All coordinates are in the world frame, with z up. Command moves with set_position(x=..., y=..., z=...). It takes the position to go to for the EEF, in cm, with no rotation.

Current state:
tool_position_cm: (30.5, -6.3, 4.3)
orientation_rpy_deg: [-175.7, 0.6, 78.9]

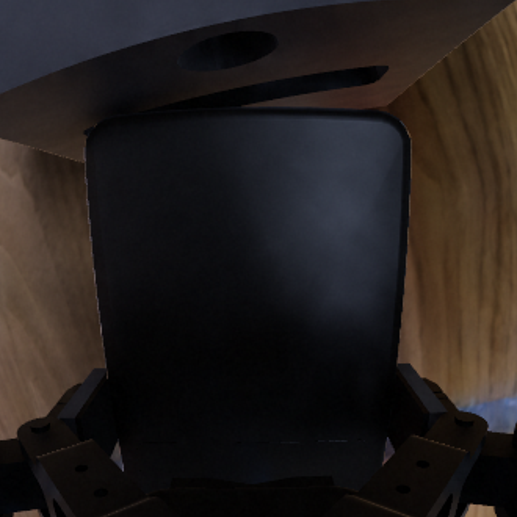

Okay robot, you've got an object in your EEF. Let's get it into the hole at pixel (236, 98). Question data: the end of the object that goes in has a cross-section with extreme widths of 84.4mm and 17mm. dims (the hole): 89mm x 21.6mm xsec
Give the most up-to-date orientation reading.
[-175.7, 0.6, 78.9]
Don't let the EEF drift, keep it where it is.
set_position(x=30.5, y=-6.3, z=4.3)
